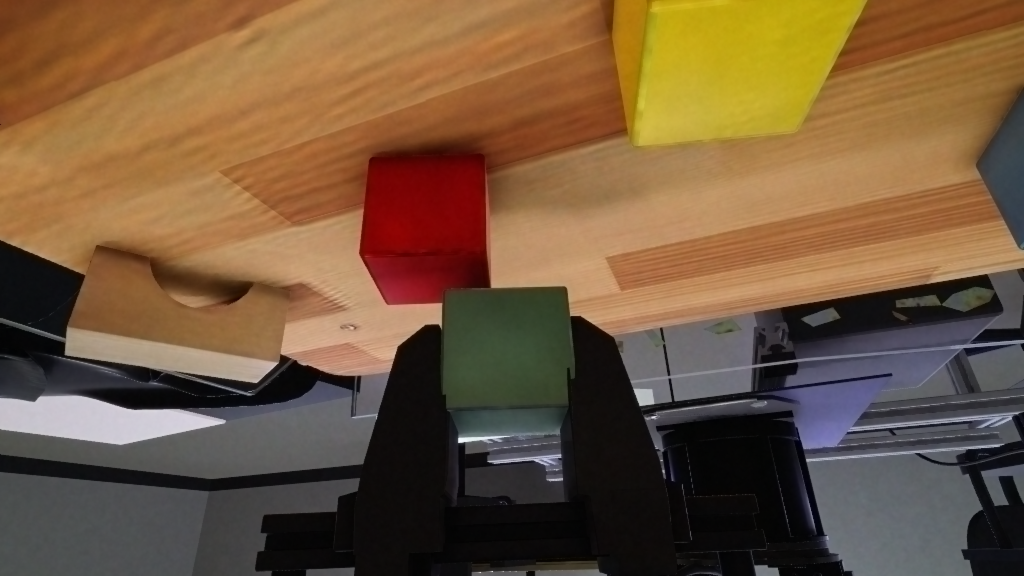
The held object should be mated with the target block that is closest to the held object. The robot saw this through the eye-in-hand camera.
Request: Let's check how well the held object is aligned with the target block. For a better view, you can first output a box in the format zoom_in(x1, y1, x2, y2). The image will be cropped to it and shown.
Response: zoom_in(240, 110, 650, 520)
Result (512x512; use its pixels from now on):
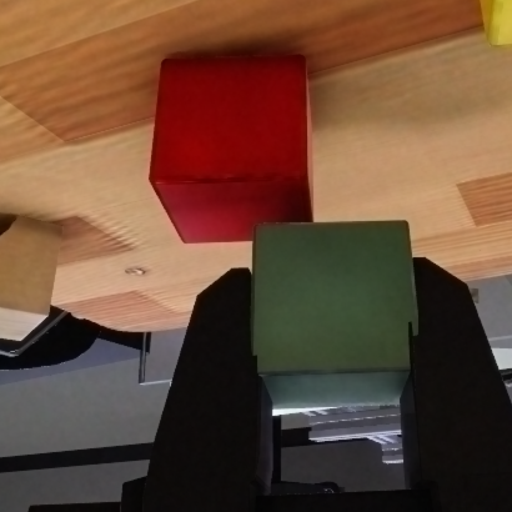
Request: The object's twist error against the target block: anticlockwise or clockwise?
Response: The twist error is clockwise.
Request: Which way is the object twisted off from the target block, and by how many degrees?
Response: Clockwise, 2°
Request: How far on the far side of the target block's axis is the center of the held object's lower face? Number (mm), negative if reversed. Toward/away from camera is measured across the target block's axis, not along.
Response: 1.1
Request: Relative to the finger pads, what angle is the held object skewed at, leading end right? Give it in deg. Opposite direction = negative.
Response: 0
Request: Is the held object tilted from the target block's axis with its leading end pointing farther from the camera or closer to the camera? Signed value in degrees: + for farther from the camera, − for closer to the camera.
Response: 1
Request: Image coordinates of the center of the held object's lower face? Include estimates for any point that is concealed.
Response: (330, 252)
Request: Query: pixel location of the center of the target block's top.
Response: (238, 214)
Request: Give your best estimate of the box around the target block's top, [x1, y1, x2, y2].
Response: [145, 176, 314, 246]
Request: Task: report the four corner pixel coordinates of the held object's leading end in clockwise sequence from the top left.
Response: (252, 222), (409, 218), (394, 277), (264, 281)
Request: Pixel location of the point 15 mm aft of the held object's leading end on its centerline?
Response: (333, 323)
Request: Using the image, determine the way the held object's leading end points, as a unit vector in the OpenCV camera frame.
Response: [-0.04, -0.89, 0.45]
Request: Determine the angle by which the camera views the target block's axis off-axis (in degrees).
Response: 63
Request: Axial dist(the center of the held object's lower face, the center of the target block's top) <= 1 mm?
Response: No
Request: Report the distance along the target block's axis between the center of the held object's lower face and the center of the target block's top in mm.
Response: 8.0 mm
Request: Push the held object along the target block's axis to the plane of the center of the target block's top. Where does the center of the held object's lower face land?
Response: (329, 217)
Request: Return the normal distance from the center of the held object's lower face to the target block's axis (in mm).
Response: 18.9
